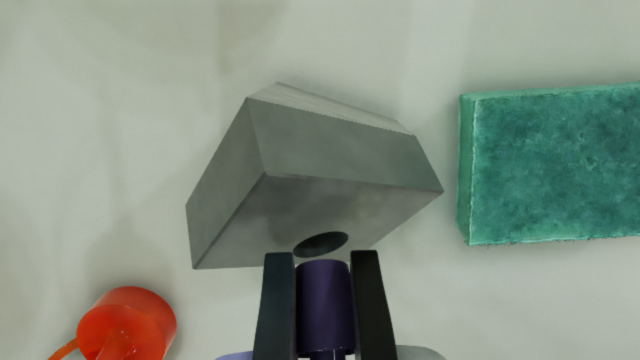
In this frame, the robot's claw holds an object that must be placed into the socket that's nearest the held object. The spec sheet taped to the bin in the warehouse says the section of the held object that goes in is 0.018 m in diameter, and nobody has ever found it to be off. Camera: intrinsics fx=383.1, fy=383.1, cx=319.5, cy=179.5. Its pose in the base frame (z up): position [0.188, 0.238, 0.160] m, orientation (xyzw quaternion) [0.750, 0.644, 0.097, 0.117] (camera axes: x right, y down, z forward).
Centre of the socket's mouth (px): (320, 245)
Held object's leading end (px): (321, 267)
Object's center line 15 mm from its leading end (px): (325, 321)
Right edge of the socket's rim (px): (348, 236)
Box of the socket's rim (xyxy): [292, 231, 348, 257]
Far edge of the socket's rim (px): (323, 254)
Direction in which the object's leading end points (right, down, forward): [-0.06, -0.86, 0.50]

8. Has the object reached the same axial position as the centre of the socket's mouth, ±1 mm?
No
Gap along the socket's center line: 10.2 mm
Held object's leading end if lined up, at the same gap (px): (329, 275)
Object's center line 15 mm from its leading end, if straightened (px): (336, 319)
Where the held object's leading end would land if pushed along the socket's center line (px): (312, 235)

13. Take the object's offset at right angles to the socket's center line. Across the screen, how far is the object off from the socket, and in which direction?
1.7 mm to the left

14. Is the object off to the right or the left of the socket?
It's off to the left.

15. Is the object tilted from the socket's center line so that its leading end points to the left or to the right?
Right

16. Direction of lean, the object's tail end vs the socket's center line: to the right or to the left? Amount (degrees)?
Left, 12°

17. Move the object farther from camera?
Yes

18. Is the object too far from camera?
No

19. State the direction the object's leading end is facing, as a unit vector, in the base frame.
[-0.68, 0.04, -0.74]

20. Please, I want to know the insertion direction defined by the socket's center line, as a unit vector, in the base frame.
[-0.67, -0.18, -0.72]

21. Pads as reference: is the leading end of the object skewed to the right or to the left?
Left

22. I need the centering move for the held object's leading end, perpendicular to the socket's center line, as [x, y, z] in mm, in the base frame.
[7.0, 1.5, -6.8]
